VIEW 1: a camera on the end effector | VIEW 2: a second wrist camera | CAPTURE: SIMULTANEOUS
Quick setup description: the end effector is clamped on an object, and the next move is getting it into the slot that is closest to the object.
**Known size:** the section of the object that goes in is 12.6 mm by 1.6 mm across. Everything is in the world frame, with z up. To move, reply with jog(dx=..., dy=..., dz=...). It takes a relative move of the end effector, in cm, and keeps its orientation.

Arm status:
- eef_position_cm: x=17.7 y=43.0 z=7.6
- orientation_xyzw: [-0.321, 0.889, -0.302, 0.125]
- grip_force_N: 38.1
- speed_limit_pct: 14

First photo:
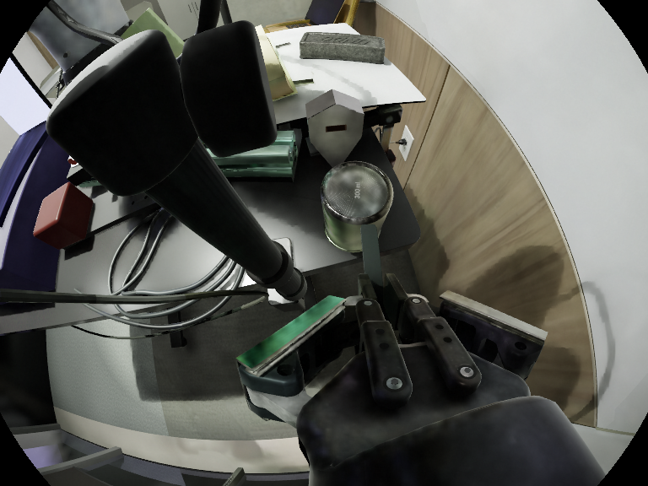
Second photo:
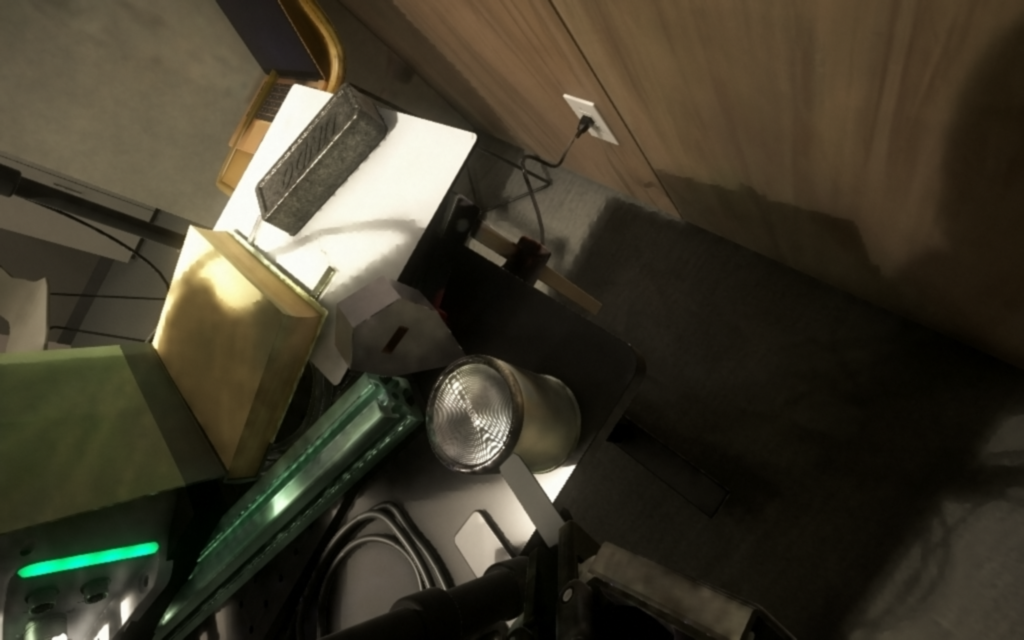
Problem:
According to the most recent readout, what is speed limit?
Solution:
14%
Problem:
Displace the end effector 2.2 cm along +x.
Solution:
jog(dx=2.2, dy=0.0, dz=0.0)
